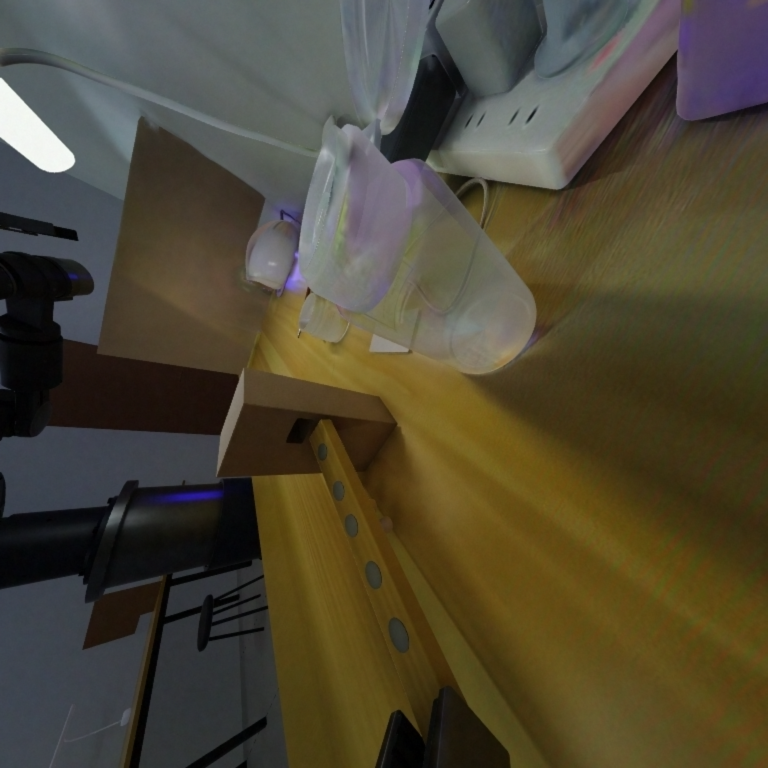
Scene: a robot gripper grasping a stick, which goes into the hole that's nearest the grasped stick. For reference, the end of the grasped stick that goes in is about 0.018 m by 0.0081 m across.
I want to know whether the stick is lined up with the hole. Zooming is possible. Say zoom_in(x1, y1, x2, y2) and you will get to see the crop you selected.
zoom_in(200, 390, 370, 560)
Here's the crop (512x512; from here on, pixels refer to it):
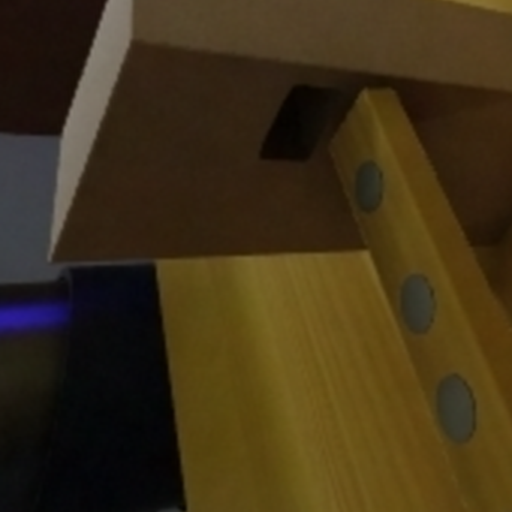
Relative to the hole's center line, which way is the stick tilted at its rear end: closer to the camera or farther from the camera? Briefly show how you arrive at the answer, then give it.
If it were straight, the stick would be seen about 47° from end-on
It's seen about 55° from end-on
Its rear end leans 55 - 47 = 8° farther from the camera, so its leading end points closer to the camera
So: farther
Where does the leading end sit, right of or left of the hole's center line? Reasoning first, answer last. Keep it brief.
Leading end at (360, 117), hole at (300, 124)
Gap along the axis ≈ 3.0 mm
Pushed straight in, it lands at (357, 107)
Its miss has a component of 60.0 px right
Scale that way ≈ 5.02 px/mm
Offset = 60.0 / 5.02 = 12.0 mm
So: right
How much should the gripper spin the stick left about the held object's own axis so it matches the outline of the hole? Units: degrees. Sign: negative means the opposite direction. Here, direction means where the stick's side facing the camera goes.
1
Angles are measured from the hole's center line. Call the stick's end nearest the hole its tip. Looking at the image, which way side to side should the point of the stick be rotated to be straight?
Right
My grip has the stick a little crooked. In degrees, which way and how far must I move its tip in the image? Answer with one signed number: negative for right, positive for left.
-4°
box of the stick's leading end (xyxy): [326, 87, 395, 146]
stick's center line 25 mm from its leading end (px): (403, 216)
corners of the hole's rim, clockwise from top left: (291, 83), (344, 89), (307, 161), (255, 159)
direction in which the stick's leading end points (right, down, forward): [-0.49, -0.64, 0.59]
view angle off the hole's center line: 46°
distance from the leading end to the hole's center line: 12.0 mm
